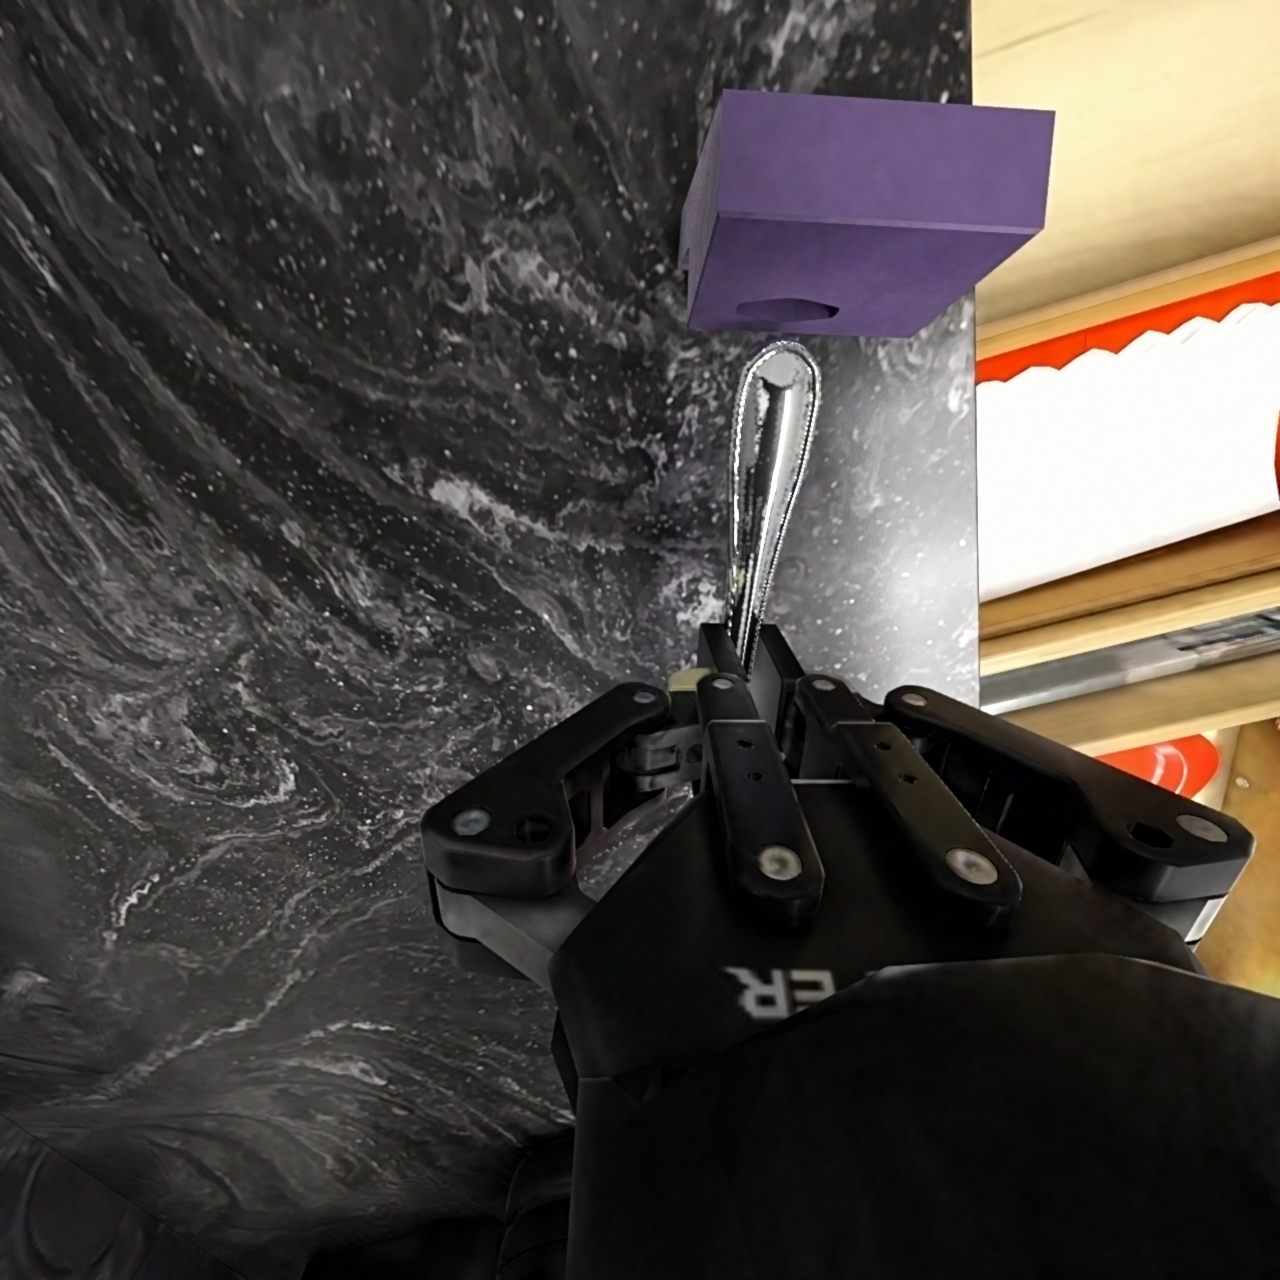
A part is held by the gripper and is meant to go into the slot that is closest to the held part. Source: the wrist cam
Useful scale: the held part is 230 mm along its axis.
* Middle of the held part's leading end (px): (784, 338)
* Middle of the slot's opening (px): (786, 310)
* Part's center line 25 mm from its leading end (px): (768, 455)
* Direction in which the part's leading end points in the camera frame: [0.02, -0.84, -0.54]
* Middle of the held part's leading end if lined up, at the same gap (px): (785, 338)
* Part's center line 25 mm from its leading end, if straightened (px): (778, 456)
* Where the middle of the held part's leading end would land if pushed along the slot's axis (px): (786, 310)

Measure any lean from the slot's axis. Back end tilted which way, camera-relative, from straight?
Away from the camera.

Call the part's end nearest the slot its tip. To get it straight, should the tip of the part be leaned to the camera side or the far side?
Lean it 26° to the far side.

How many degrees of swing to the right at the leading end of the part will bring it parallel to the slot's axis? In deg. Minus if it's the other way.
-5
